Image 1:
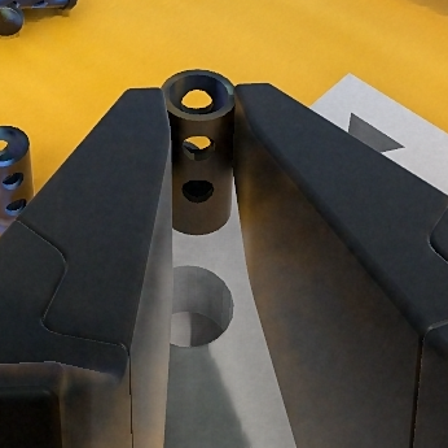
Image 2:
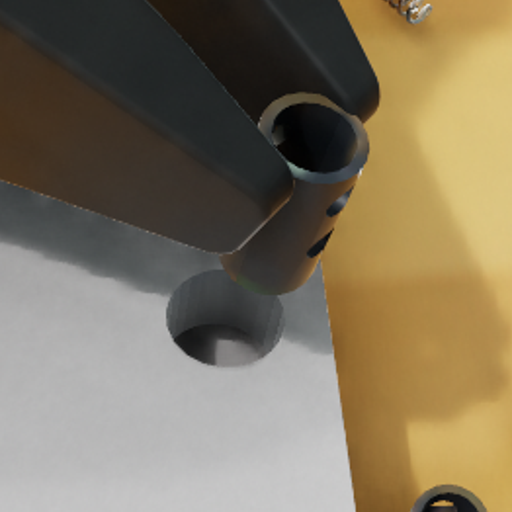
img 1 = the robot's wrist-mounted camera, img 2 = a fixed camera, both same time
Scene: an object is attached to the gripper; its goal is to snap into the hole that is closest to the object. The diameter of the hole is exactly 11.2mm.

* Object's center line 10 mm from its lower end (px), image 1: (197, 148)
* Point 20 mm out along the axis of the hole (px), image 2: (250, 196)
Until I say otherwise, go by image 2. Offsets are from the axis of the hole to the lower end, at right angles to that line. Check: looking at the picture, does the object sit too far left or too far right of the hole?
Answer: Too far right
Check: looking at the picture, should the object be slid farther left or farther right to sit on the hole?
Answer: Farther left
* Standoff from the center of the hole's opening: 15.0 mm
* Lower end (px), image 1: (195, 209)
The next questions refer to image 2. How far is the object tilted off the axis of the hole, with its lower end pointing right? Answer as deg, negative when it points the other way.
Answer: -5
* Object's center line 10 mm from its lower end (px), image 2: (291, 194)
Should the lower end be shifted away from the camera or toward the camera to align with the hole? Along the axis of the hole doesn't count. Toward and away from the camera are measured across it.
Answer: Away
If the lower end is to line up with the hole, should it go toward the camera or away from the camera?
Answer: Away
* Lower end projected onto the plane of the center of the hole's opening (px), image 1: (193, 282)
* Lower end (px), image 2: (266, 255)
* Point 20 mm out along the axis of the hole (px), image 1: (191, 205)
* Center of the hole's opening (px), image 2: (226, 317)
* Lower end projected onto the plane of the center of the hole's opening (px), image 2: (246, 340)
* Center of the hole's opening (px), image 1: (188, 304)
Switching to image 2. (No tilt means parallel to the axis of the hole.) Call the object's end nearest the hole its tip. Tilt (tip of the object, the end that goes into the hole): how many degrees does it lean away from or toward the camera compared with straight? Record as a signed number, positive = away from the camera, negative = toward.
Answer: 3°
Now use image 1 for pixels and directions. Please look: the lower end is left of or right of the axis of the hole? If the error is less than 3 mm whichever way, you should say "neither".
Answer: neither
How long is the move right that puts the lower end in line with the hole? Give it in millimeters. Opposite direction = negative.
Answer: -0.6
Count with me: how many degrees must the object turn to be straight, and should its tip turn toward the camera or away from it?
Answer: 6 degrees, away from the camera.
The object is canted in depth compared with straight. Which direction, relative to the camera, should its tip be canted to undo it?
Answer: Away from the camera
